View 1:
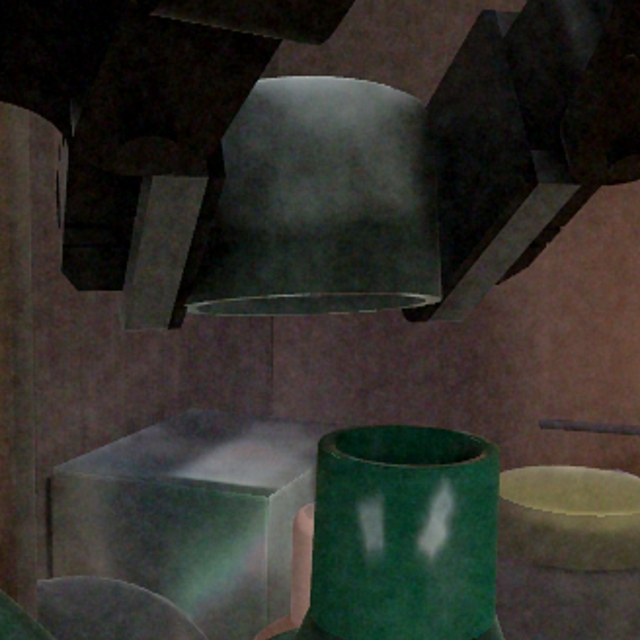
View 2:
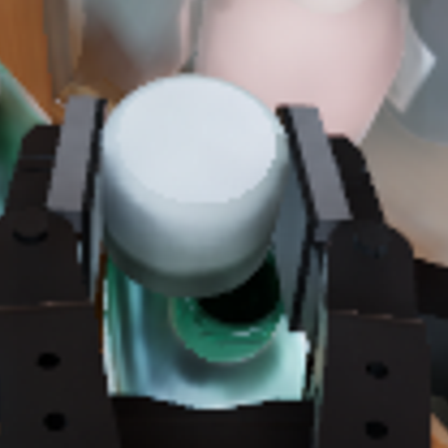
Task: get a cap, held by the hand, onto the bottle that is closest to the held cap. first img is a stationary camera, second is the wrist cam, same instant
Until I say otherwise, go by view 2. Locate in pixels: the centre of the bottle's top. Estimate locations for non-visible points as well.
(237,280)
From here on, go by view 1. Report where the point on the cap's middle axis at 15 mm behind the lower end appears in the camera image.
(306,180)
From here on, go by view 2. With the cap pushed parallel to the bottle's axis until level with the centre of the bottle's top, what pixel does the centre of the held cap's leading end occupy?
(180,253)
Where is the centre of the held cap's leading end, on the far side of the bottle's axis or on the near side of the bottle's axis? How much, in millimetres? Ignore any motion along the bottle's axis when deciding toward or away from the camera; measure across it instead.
1.9 mm to the far side
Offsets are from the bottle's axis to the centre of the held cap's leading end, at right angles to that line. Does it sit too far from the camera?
Yes.
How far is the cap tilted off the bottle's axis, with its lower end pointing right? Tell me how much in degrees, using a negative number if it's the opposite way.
4
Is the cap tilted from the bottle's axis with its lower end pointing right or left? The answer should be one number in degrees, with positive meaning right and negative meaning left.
4
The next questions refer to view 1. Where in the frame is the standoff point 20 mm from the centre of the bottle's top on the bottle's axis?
(415,280)
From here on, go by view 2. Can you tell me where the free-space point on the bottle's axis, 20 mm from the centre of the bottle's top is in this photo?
(251,244)
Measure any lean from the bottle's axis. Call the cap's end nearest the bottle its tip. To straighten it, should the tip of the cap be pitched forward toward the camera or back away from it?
The tip should be pitched back away from the camera.
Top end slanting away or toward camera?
away
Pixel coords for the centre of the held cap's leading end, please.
(186,222)
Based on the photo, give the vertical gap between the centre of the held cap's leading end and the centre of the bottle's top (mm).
16.5
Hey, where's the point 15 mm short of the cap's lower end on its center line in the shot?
(192,172)
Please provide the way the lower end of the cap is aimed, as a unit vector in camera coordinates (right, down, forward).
[0.00, 0.60, 0.80]
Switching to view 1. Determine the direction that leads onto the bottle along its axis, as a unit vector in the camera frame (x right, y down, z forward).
[-0.04, 0.99, 0.16]
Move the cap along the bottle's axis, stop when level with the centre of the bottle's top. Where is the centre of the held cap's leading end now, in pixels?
(308,440)
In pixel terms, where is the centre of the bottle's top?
(409,445)
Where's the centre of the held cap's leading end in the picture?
(311,305)
